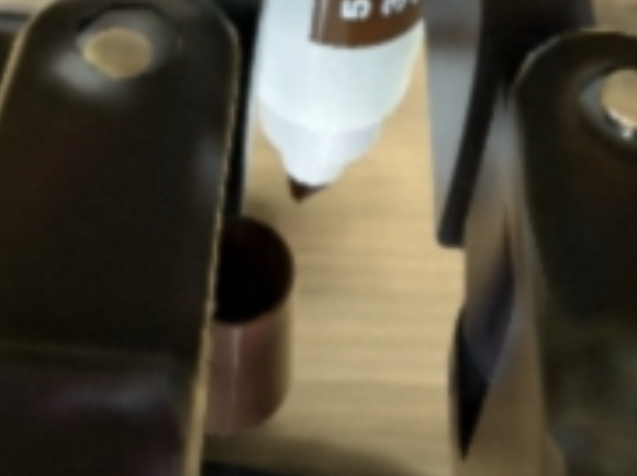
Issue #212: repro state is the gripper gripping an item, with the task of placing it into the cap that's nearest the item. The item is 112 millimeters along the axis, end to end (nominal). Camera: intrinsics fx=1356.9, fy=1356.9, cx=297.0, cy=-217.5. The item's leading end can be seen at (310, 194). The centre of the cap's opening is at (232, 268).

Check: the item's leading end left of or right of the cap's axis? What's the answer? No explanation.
right
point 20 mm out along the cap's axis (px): (243, 169)
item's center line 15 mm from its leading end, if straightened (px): (324, 106)

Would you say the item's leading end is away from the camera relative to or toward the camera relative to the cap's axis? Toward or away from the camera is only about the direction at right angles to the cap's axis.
toward

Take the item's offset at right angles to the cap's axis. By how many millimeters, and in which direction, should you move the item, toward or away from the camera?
5 mm away from the camera
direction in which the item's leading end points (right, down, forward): [-0.09, 0.79, 0.60]
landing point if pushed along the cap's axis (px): (291, 313)
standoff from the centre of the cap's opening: 2.4 cm
